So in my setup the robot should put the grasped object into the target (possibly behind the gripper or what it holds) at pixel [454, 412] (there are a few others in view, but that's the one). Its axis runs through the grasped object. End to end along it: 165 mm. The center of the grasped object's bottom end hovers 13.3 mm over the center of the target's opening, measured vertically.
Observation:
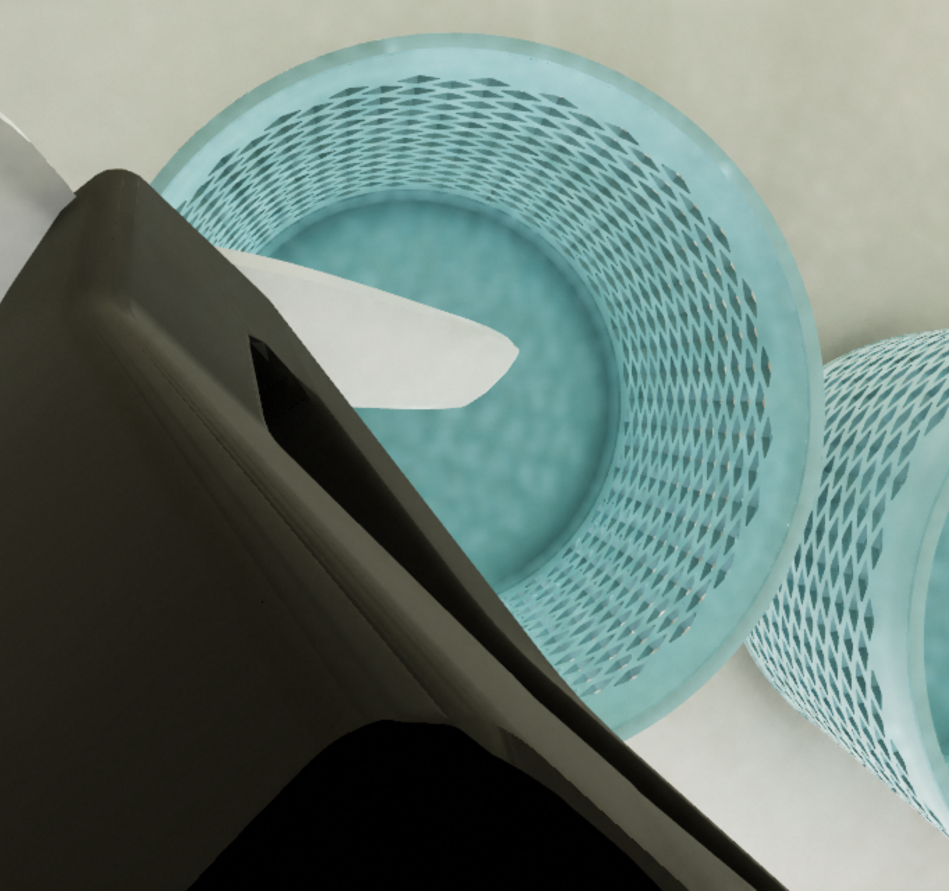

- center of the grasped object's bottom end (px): x=491, y=374
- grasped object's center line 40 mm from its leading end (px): x=362, y=348
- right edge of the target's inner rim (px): x=810, y=411
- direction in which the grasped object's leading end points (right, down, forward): [0.35, 0.01, 0.94]
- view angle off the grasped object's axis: 17°
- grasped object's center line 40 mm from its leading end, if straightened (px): x=540, y=370
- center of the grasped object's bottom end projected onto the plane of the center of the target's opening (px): x=480, y=375
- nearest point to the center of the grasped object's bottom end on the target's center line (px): x=463, y=414
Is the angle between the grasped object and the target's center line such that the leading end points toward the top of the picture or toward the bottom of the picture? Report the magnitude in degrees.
down, 3°
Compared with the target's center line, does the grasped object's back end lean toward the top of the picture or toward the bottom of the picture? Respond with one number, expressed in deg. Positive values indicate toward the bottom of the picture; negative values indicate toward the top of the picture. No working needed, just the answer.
-3
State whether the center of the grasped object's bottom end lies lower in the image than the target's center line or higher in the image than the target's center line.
higher
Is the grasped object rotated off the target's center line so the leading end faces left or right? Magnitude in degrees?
right, 23°
